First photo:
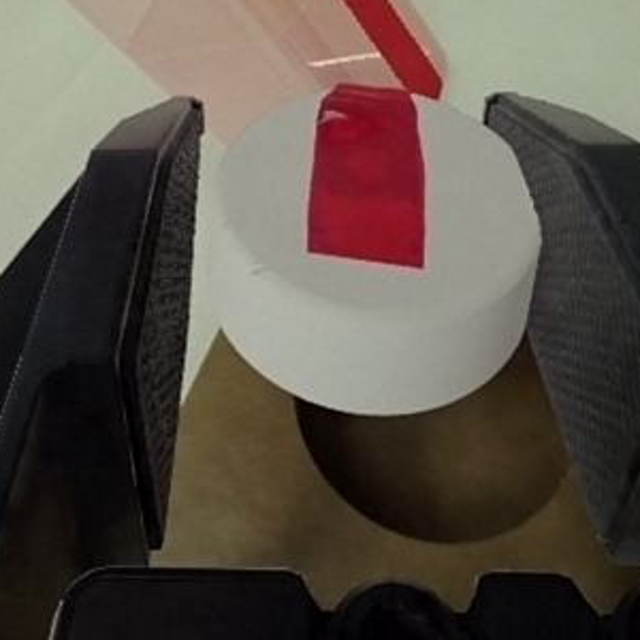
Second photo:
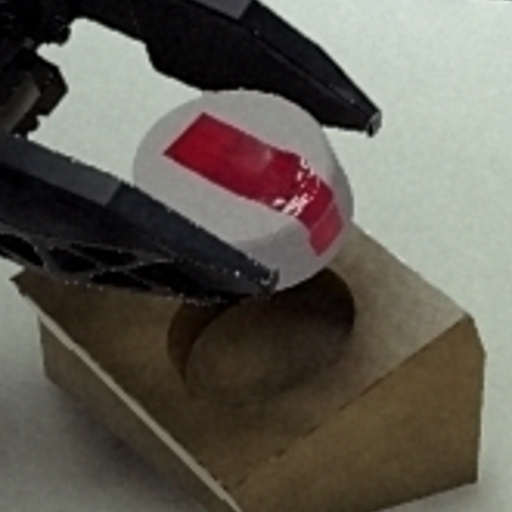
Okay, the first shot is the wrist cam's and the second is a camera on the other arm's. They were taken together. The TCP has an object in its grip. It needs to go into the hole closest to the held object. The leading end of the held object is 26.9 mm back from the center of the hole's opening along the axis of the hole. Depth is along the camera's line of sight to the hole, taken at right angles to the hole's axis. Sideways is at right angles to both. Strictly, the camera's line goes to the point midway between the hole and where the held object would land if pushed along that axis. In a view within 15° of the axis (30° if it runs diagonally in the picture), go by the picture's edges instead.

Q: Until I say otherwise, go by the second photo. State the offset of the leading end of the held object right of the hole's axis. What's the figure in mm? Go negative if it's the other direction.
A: 10
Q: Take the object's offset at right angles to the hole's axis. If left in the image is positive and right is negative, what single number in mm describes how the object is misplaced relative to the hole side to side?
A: -10 mm
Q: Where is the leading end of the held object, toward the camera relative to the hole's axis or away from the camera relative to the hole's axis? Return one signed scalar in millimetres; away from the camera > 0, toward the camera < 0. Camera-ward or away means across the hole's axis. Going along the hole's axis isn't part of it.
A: 2
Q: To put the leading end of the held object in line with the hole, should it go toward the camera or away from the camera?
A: toward
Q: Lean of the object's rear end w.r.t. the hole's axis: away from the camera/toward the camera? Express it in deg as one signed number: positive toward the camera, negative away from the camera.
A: 12
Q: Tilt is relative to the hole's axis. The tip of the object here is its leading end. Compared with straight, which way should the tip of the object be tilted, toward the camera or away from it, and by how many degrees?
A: Toward the camera, 12°
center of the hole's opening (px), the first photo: (433, 381)
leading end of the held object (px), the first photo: (366, 265)
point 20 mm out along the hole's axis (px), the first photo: (441, 320)
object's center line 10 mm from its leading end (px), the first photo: (373, 209)
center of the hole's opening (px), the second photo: (261, 326)
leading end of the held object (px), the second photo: (253, 211)
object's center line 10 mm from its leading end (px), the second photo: (239, 180)
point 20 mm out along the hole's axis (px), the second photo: (223, 261)
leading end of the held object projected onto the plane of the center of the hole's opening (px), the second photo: (300, 301)
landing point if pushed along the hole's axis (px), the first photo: (368, 353)
